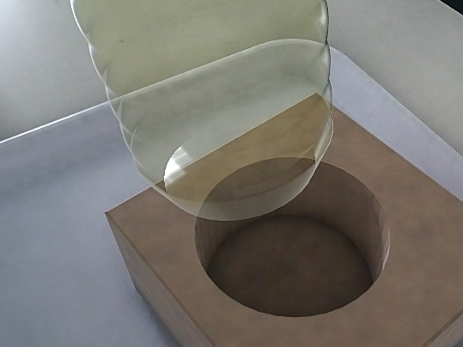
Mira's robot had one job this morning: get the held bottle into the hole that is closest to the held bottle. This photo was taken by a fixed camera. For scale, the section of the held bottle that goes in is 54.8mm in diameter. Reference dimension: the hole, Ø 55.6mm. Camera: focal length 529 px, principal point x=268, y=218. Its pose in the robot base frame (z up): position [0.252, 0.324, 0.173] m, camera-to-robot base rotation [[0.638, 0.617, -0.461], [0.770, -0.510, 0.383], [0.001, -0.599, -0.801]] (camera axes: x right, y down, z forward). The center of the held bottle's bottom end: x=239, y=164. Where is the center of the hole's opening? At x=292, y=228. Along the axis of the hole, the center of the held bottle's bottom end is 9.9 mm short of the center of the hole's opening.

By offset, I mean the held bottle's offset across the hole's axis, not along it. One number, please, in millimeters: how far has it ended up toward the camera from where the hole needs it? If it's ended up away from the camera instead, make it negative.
-15.5 mm
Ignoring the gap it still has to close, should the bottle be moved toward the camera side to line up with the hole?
Yes
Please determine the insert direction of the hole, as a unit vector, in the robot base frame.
[0.00, 0.00, -1.00]
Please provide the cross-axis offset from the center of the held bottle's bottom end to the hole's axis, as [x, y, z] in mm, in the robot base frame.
[21.6, 1.9, 0.0]
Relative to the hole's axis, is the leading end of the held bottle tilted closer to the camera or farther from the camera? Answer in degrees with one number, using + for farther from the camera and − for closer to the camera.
-7
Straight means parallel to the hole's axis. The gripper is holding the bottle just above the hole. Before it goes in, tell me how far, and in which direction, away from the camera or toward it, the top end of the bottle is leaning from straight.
7 degrees, away from the camera
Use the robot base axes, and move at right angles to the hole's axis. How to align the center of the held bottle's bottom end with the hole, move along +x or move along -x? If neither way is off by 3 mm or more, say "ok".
+x
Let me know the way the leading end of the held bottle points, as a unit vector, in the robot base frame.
[0.17, 0.02, -0.99]
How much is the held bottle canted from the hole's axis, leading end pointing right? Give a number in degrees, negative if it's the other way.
7
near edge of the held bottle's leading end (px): x=235, y=222
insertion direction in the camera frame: [0.00, 0.60, 0.80]
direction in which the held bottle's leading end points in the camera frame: [0.12, 0.68, 0.72]
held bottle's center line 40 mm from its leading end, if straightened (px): x=231, y=45
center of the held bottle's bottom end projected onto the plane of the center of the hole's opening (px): x=240, y=187
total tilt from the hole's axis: 10°
